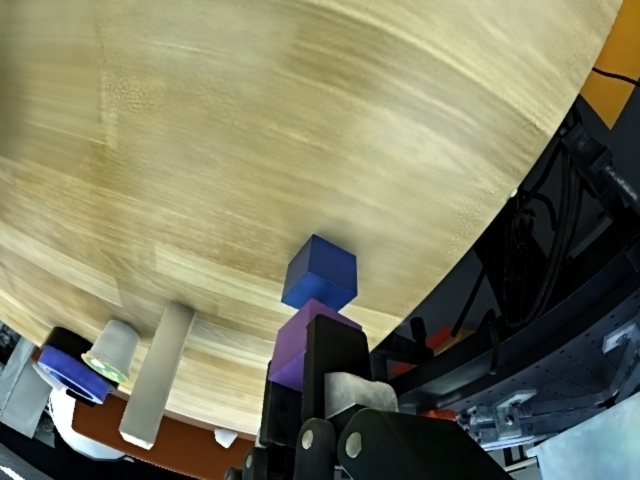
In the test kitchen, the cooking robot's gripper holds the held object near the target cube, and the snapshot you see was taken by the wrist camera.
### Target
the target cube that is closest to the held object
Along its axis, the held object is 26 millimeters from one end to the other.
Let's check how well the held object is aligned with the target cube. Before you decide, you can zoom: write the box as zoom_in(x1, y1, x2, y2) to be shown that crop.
zoom_in(220, 220, 370, 370)
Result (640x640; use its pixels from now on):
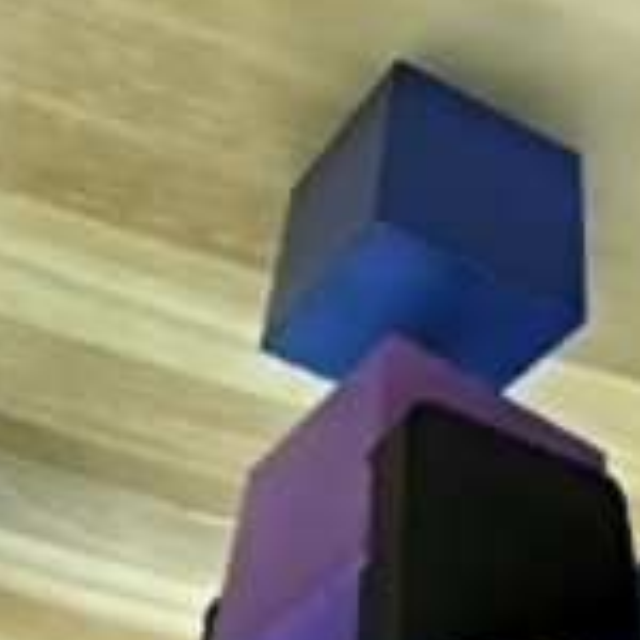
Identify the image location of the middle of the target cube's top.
[418, 339]
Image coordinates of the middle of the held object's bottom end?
[423, 462]
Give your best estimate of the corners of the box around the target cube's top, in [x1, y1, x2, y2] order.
[254, 219, 592, 436]
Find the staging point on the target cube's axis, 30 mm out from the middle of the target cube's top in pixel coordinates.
[395, 593]
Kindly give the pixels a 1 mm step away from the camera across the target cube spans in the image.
5.9
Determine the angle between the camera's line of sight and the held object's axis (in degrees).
49 degrees
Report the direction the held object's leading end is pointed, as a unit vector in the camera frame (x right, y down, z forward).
[0.06, -0.52, 0.85]
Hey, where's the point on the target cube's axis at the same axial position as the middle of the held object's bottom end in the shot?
[407, 457]
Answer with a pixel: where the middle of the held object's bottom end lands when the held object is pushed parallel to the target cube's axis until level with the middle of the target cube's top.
[433, 344]
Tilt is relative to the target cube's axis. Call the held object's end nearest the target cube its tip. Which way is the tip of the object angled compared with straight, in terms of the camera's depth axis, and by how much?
Away from the camera, 8°
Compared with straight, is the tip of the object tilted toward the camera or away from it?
The tip is tilted 8° away from the camera.
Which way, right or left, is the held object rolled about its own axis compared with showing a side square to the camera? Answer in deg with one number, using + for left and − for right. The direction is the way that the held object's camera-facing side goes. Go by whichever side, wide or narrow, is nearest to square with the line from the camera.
-33
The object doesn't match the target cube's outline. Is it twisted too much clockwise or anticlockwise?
clockwise
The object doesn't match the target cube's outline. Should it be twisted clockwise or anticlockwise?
anticlockwise
